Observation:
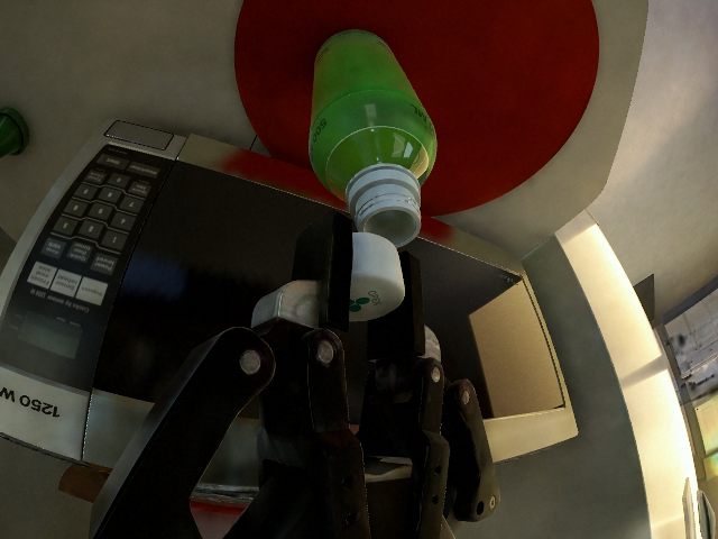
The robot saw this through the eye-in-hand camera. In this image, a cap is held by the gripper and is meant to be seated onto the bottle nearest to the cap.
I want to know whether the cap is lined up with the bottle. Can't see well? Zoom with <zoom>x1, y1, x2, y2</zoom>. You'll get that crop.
<zoom>230, 110, 470, 350</zoom>
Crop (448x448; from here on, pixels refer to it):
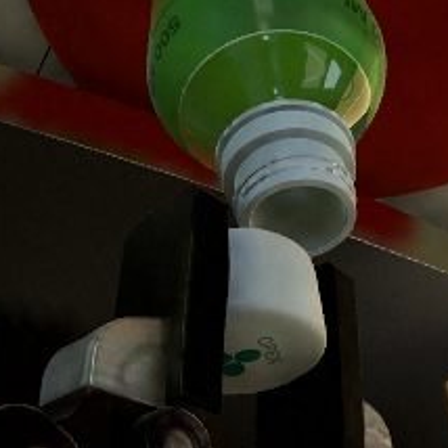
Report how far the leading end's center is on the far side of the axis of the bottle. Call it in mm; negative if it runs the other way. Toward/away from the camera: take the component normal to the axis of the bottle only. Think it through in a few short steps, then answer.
Leading end at [235, 278], bottle at [298, 222]
Gap along the axis ≈ 14.9 mm
Pushed straight on, it lands at [229, 221]
Its miss has a component of 10.8 px towards the camera
Scale that way ≈ 3.29 px/mm
Offset = 10.8 / 3.29 = 3.3 mm
So: -3.3
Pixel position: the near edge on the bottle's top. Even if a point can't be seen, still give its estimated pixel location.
[294, 179]
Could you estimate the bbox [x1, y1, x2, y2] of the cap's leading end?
[155, 224, 313, 323]
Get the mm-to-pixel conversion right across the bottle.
4.8
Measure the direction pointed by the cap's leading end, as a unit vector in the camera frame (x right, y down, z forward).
[-0.09, -0.80, 0.59]
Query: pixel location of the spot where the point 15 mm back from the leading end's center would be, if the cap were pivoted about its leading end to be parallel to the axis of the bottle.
[241, 345]
